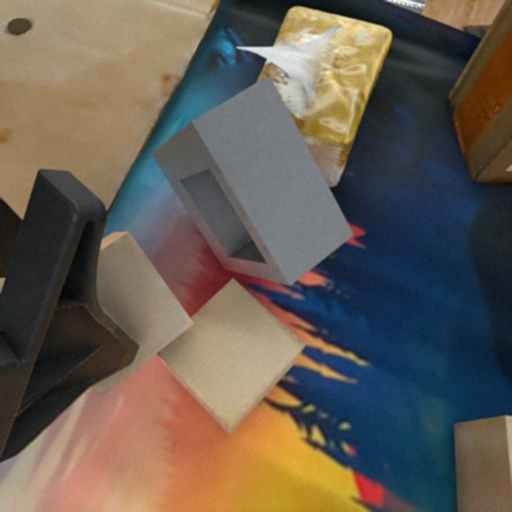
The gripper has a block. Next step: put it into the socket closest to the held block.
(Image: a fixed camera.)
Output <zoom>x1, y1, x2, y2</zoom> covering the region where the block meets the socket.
<zoom>50, 100, 320, 370</zoom>
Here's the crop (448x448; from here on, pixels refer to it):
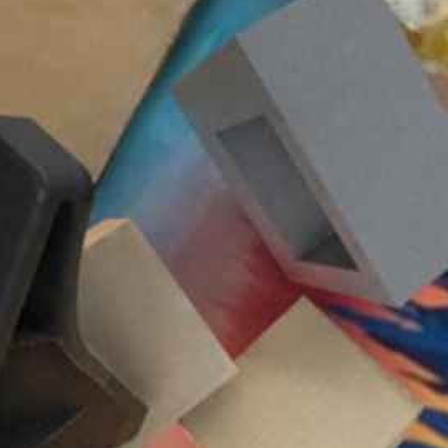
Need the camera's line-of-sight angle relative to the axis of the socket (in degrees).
73°
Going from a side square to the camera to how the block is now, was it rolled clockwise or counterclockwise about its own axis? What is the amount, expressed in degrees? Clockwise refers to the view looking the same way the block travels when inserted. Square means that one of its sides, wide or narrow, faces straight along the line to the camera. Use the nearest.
Clockwise, 11°
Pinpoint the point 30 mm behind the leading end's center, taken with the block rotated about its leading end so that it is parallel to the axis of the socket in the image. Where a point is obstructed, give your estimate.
(91, 342)
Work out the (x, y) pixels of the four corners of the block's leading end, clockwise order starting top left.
(106, 218), (131, 217), (239, 371), (195, 343)
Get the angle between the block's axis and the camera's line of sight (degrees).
84°
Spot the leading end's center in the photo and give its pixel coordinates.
(167, 289)
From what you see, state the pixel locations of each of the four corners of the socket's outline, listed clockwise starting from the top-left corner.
(214, 132), (264, 113), (361, 272), (295, 260)
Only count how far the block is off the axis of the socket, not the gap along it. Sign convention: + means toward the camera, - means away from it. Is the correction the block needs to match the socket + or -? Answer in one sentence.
The correction is +.
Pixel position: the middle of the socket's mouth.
(282, 197)
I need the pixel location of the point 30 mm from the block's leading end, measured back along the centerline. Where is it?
(92, 343)
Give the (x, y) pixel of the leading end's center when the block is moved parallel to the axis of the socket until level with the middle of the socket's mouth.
(284, 207)
